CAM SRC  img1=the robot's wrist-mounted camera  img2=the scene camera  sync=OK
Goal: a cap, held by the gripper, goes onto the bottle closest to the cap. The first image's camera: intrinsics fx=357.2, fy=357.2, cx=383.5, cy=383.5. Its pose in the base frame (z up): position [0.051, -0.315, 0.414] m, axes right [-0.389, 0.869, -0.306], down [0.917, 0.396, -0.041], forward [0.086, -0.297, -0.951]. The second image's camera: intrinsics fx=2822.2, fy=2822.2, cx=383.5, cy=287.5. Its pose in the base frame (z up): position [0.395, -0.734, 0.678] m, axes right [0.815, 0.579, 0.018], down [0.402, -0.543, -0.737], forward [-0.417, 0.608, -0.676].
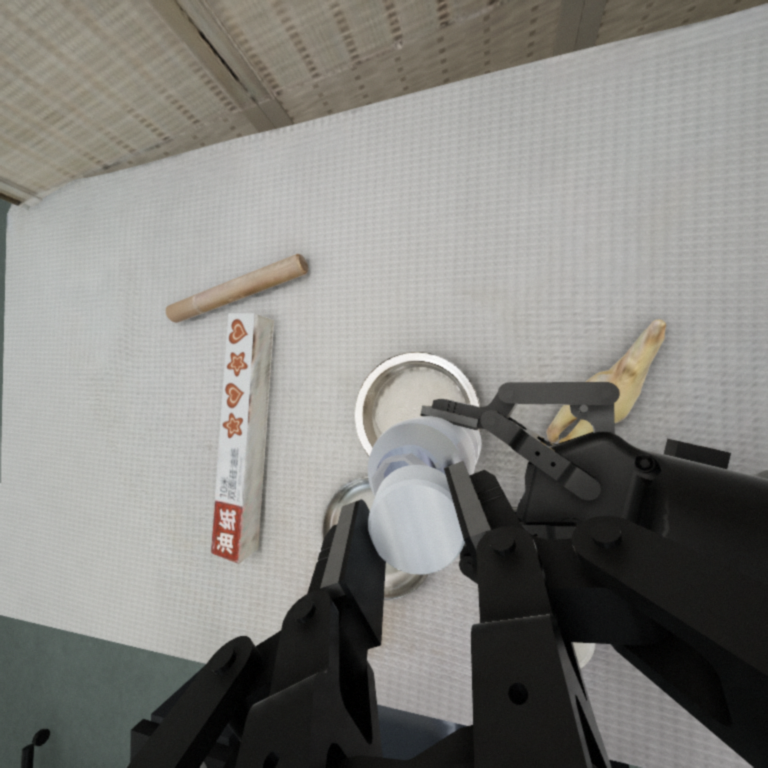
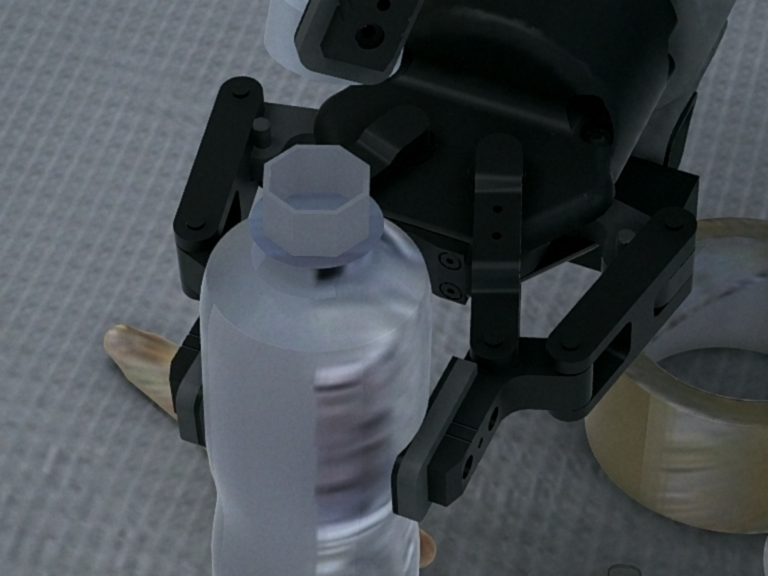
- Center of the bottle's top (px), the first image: x=398, y=486
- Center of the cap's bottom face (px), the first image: x=418, y=507
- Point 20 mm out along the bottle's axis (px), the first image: x=385, y=498
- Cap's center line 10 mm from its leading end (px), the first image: x=417, y=520
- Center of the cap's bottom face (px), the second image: x=332, y=49
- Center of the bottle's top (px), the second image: x=316, y=178
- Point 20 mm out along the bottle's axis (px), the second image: x=316, y=110
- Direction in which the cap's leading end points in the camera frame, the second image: [-0.17, 0.82, 0.54]
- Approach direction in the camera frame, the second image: [-0.02, 0.74, 0.68]
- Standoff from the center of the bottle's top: 26.3 mm
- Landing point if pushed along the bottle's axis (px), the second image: x=331, y=139
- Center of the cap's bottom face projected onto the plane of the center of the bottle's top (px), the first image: x=431, y=489
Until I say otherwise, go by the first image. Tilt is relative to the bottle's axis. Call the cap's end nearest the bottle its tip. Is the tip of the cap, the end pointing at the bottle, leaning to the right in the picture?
No
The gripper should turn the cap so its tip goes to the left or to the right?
So the tip goes to the right.
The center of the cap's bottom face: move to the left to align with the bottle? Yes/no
Yes
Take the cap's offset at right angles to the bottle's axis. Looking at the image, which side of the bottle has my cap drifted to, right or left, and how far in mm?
Right, 14.4 mm
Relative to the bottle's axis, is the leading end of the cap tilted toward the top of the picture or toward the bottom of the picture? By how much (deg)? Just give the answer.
Up, 7°
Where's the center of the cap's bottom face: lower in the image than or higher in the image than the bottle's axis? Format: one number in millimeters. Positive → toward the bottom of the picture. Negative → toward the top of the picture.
0.4
